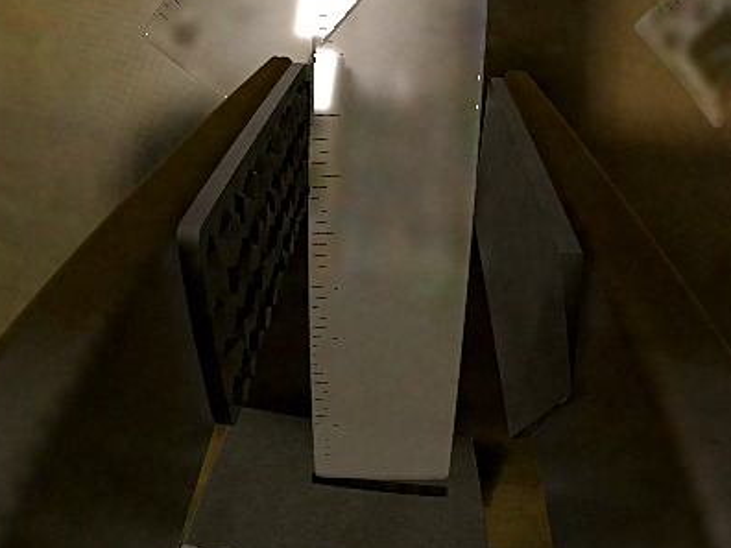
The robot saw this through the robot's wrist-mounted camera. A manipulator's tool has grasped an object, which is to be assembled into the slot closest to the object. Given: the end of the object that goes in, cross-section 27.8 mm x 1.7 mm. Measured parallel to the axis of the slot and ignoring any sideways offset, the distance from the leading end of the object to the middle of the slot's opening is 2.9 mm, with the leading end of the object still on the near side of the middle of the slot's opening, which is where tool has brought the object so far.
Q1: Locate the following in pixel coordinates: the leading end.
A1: [381, 478]

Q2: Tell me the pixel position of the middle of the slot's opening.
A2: [380, 486]

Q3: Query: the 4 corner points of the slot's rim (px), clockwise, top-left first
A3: [312, 472], [448, 486], [449, 497], [310, 482]

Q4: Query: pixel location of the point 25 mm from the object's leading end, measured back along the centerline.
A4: [384, 383]

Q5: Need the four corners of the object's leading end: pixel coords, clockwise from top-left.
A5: [318, 472], [444, 477], [444, 482], [317, 477]

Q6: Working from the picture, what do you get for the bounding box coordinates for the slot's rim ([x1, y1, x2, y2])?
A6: [310, 472, 449, 497]

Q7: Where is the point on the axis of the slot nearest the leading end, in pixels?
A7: [381, 477]

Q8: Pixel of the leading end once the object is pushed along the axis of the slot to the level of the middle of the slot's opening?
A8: [379, 487]

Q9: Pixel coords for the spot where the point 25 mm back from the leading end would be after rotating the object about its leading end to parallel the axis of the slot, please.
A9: [397, 389]

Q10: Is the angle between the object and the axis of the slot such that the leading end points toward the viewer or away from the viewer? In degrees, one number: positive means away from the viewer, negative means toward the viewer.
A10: -3

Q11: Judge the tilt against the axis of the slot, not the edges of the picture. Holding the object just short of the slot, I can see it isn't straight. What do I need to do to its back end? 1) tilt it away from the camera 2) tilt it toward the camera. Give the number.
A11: 2

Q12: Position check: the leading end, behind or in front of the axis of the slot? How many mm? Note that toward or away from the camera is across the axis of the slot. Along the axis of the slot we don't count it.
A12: 0.4 mm in front

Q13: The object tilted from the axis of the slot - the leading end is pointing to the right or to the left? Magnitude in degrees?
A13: 6 degrees right

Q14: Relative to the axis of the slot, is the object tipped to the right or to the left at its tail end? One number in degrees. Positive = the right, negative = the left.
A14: -6
